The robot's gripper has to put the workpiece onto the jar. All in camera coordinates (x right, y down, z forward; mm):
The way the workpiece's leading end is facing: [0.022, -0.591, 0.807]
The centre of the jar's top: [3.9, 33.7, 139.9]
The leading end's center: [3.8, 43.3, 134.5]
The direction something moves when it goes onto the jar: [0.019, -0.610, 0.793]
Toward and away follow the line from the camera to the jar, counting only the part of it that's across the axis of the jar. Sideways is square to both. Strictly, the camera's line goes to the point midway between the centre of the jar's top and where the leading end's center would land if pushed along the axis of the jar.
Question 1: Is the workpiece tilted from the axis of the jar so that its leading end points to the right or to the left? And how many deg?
0 degrees

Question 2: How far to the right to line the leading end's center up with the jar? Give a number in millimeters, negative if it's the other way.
0.0

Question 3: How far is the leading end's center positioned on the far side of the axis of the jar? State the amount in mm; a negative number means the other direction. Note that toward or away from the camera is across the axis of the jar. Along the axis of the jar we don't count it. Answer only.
4.3

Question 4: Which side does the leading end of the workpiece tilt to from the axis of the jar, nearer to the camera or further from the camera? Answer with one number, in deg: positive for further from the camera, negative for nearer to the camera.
1
